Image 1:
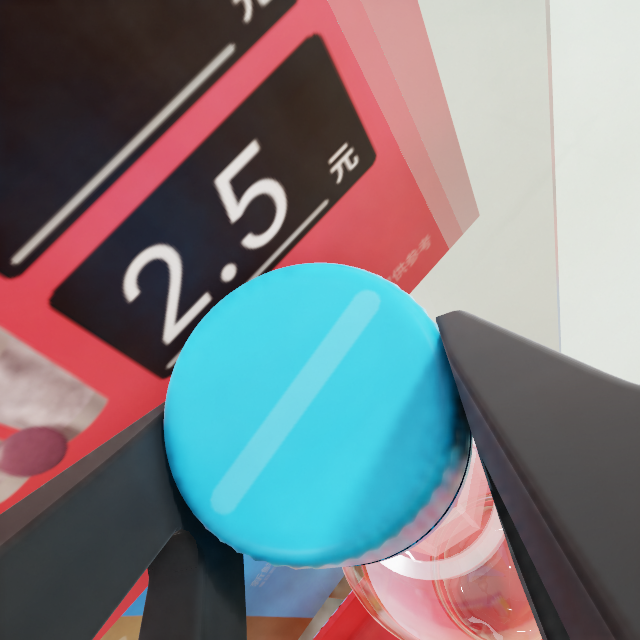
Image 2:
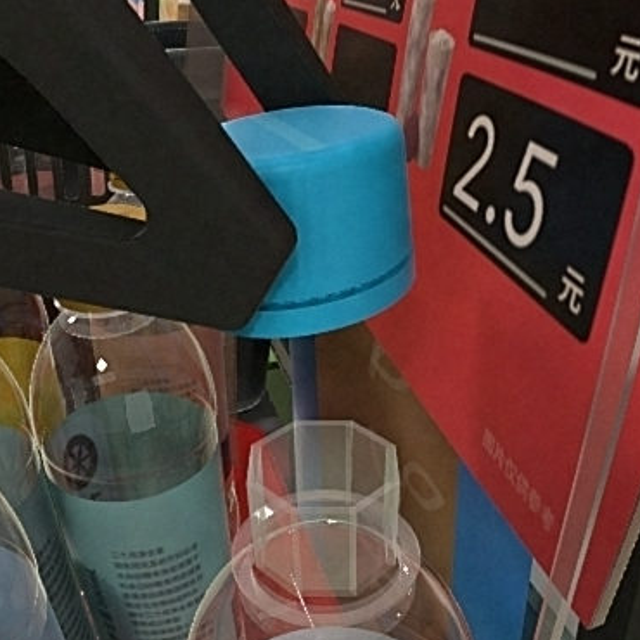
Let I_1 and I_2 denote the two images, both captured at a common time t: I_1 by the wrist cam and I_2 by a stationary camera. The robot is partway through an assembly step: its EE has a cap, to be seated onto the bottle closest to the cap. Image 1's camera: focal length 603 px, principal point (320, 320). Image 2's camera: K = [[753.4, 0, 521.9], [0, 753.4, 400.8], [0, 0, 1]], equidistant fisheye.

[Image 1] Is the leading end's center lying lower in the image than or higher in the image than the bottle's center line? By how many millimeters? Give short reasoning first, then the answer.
Leading end at (348, 434), bottle at (402, 466)
Gap along the axis ≈ 29.1 mm
Pushed straight on, it lands at (404, 485)
Its miss has a component of 18.6 px down in the image
Scale that way ≈ 6.16 px/mm
Offset = 18.6 / 6.16 = 3.0 mm
=> Lower, 3.0 mm

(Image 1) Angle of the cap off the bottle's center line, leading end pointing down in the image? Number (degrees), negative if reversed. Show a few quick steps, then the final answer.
Leading end at (348, 434)
20 mm back along its center line: (298, 399)
If it were straight, that would be at (281, 375)
The difference has a component of 25.4 px down in the image
At about 10.01 px/mm, that's 25.4 / 10.01 = 2.5 mm
Its rear end leans asin(2.5 / 20) = 7° that way, so its leading end points up in the image
=> -7

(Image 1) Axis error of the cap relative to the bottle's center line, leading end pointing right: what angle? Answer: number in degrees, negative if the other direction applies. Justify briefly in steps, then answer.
Leading end at (348, 434)
20 mm back along its center line: (298, 399)
If it were straight, that would be at (281, 375)
The difference has a component of 16.5 px right
At about 9.94 px/mm, that's 16.5 / 9.94 = 1.7 mm
Its rear end leans asin(1.7 / 20) = 5° that way, so its leading end points left
=> -5
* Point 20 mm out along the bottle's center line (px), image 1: (367, 432)
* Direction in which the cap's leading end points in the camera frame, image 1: [0.27, 0.33, 0.90]
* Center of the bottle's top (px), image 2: (323, 463)
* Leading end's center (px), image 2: (304, 281)
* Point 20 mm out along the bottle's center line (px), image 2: (323, 346)
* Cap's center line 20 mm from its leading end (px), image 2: (284, 134)
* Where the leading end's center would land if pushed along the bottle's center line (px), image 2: (305, 458)

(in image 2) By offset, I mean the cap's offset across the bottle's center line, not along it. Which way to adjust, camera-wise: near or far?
Near.

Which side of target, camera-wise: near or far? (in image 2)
Far.

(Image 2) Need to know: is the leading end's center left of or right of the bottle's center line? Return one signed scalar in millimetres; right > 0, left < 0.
-2.7

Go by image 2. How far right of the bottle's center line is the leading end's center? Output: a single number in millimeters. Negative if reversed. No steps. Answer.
-2.7
